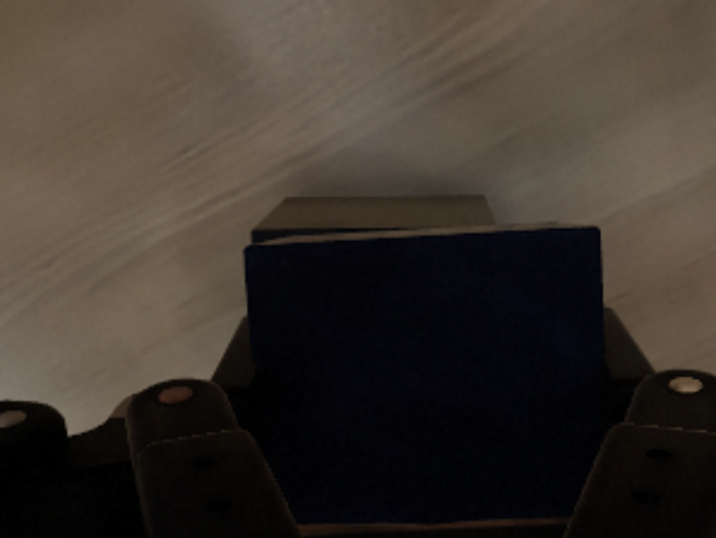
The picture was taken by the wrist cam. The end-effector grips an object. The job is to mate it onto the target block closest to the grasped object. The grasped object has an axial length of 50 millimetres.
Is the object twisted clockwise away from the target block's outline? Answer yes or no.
No
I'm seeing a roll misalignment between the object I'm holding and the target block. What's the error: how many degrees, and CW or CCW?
3° CCW
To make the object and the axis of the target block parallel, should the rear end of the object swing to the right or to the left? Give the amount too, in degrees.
0 degrees
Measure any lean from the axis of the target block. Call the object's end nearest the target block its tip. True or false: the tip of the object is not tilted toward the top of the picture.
True
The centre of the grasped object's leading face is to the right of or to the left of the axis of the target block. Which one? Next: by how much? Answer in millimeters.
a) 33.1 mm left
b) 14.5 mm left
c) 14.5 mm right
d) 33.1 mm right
c
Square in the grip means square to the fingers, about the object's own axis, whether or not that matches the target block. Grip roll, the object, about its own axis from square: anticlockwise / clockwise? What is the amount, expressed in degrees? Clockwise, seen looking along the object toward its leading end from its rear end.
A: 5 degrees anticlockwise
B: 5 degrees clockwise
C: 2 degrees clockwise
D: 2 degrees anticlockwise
D
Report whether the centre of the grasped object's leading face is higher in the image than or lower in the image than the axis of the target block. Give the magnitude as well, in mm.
Higher, 20.5 mm
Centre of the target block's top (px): (377, 348)
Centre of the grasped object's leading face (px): (429, 359)
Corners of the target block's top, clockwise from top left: (248, 229), (500, 226), (498, 460), (262, 462)
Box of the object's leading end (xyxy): [289, 221, 564, 492]
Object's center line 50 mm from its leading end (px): (430, 413)
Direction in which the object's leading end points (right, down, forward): [0.00, -0.15, 0.99]
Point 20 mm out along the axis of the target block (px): (373, 369)
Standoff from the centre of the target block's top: 81.1 mm
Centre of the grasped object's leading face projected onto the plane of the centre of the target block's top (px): (431, 274)
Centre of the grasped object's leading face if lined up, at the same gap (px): (354, 460)
